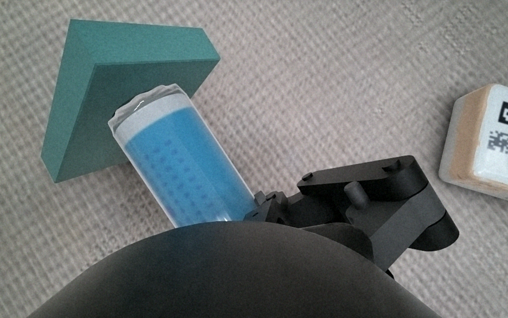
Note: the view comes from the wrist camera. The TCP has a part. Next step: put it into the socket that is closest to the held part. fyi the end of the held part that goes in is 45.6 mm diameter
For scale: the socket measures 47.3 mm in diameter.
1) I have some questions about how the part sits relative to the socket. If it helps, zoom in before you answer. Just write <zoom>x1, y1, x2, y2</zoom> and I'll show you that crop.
<zoom>20, 0, 320, 300</zoom>
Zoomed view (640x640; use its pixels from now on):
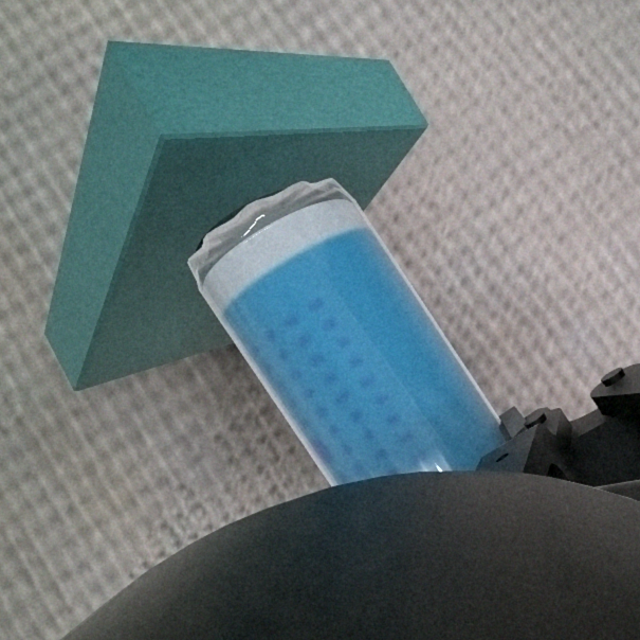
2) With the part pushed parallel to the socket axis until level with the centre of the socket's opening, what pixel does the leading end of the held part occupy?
(251, 197)
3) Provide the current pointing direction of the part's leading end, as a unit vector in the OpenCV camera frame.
[-0.55, -0.84, -0.04]
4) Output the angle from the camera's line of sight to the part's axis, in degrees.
72°
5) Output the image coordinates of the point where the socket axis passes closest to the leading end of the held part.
(287, 256)
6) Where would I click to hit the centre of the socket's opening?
(273, 233)
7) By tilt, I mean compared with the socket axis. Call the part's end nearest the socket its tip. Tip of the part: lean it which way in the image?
Right
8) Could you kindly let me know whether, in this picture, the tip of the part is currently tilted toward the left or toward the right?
The tip is tilted toward the left.
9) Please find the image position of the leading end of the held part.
(266, 224)
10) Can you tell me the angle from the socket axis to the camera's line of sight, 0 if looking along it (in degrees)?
66°
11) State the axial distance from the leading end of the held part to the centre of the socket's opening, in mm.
8.6 mm
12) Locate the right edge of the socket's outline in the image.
(343, 199)
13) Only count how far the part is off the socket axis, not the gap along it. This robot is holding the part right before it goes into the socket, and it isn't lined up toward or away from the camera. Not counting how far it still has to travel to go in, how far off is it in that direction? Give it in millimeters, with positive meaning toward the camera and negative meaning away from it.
+25.5 mm
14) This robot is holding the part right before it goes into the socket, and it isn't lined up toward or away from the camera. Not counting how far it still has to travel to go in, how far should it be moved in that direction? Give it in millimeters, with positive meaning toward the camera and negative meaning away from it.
-25.5 mm
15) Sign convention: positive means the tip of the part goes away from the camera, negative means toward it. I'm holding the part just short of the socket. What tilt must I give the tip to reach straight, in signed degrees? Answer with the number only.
8
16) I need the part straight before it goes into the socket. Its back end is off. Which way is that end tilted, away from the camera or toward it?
Away from the camera.
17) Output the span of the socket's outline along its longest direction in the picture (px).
161 px
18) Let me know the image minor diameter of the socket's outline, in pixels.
68 px
